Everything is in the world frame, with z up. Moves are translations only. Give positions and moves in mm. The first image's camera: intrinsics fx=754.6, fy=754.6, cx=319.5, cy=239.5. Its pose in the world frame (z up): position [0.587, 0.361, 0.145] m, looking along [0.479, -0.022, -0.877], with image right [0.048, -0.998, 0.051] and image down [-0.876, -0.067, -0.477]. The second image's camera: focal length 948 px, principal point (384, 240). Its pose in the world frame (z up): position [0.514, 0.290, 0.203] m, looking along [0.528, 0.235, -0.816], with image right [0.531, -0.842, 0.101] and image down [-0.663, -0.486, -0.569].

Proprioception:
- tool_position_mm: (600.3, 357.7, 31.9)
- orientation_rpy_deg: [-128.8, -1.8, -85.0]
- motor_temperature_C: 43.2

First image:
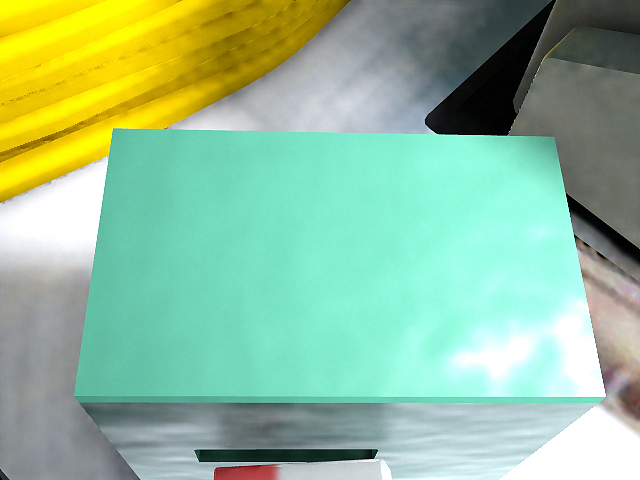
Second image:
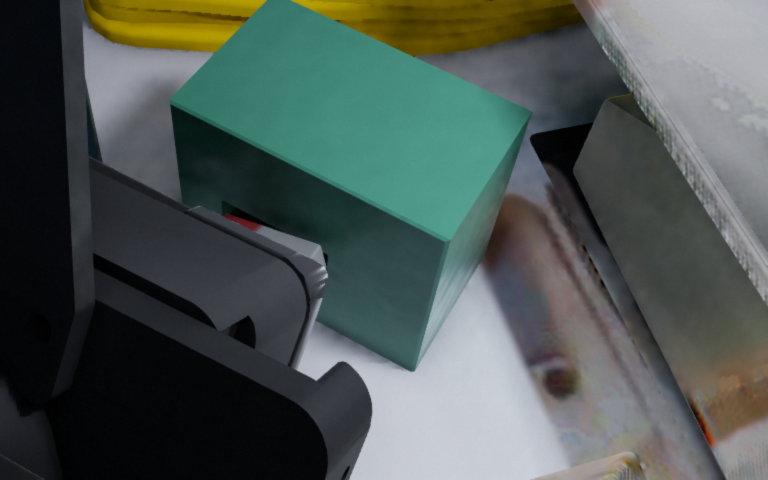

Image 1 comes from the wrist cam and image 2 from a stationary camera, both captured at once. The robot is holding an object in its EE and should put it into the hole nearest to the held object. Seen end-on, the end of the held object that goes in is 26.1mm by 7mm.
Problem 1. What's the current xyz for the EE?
(600.3, 357.7, 31.9)

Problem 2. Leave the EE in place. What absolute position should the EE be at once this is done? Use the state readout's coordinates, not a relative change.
(600.3, 357.7, 31.9)

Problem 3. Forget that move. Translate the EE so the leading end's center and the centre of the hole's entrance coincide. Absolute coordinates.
(603.0, 360.2, 27.0)
